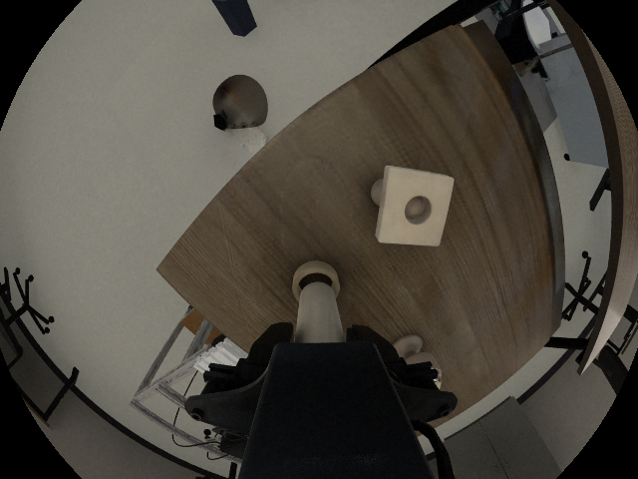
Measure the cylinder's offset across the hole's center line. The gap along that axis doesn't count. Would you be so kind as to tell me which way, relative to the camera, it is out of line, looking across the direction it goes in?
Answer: Away from the camera
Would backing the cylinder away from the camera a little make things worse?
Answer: Yes
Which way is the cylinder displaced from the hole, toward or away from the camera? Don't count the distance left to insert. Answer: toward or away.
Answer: away
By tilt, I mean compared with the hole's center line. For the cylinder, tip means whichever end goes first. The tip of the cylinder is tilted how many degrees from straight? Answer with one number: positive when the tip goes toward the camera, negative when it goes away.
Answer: -9°
